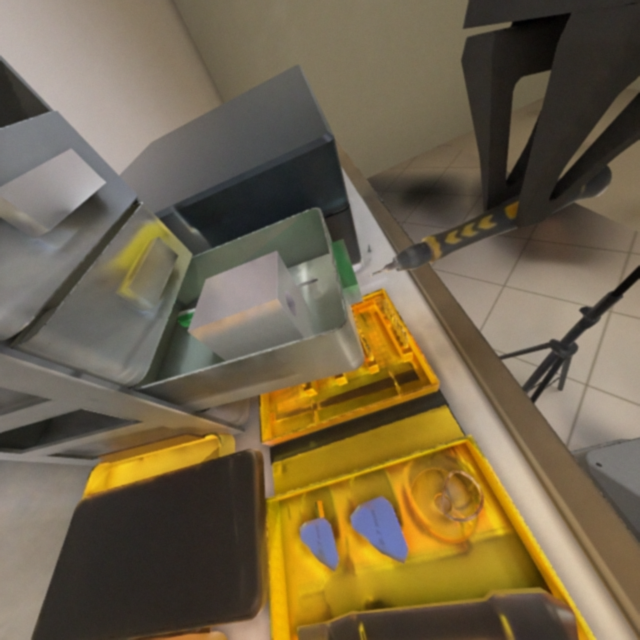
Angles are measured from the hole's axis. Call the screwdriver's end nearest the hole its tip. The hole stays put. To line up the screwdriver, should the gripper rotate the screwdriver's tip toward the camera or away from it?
Rotate the tip 7° away from the camera.
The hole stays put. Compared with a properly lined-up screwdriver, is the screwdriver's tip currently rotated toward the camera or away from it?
The tip is rotated 7° toward the camera.
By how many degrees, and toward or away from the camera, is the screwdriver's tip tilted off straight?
7 degrees, toward the camera.
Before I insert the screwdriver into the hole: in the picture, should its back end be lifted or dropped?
Dropped
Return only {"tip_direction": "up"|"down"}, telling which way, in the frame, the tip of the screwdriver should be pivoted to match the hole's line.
{"tip_direction": "up"}
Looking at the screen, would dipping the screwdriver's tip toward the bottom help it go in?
No
